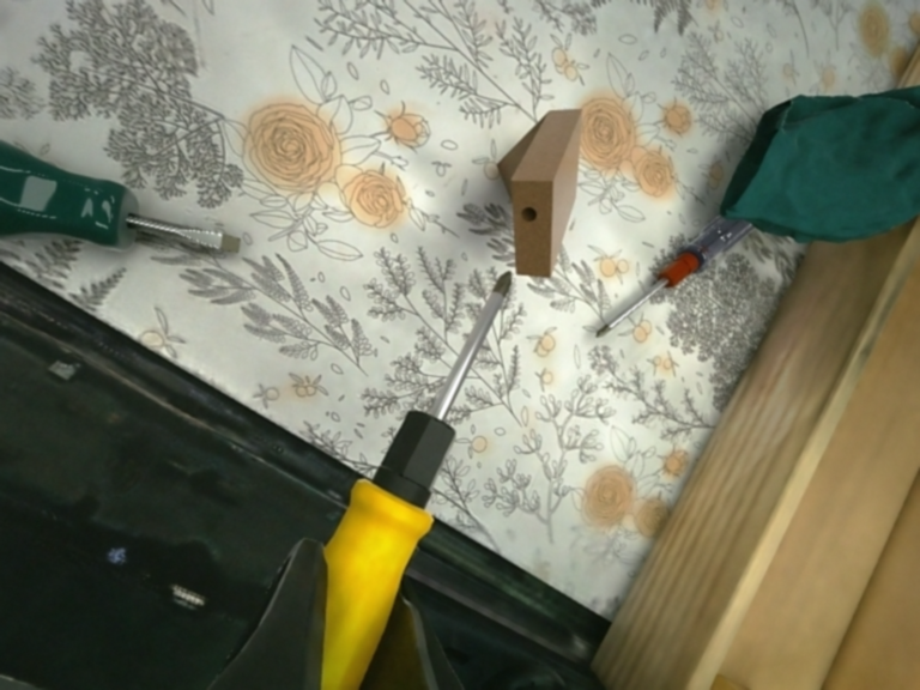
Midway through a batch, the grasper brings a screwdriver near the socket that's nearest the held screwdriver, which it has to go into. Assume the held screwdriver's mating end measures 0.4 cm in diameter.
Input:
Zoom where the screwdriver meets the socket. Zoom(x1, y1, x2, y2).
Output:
zoom(420, 150, 620, 350)
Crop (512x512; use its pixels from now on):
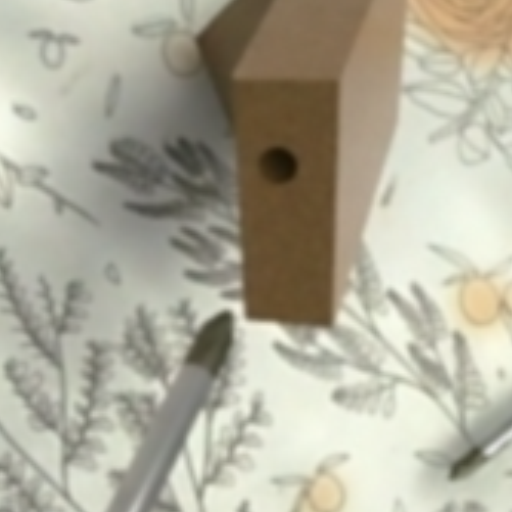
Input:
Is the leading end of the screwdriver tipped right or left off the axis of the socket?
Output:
Right
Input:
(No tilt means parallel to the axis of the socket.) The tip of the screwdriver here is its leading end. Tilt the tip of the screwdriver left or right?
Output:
Left
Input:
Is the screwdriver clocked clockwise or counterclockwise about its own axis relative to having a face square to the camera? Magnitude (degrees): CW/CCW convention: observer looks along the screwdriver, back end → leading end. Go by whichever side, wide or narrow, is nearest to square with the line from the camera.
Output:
24° counterclockwise
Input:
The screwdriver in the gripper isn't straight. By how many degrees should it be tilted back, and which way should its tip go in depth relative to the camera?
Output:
16°, tip away from the camera
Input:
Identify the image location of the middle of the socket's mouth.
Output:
(277, 165)
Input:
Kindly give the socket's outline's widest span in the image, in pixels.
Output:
40
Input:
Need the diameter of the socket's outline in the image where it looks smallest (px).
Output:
36
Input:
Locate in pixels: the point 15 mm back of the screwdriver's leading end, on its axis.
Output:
(172, 423)
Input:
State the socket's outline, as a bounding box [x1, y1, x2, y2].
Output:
[258, 147, 297, 183]
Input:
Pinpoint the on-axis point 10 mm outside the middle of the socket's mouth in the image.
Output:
(258, 208)
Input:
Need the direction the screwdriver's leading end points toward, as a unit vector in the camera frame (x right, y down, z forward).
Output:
[0.43, -0.83, 0.37]
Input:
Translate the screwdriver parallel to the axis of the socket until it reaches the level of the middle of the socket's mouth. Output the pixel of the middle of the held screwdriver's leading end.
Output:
(288, 171)
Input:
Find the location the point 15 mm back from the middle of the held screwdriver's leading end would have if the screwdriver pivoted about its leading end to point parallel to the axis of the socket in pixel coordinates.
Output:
(189, 405)
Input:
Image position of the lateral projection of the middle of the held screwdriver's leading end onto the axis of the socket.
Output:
(216, 305)
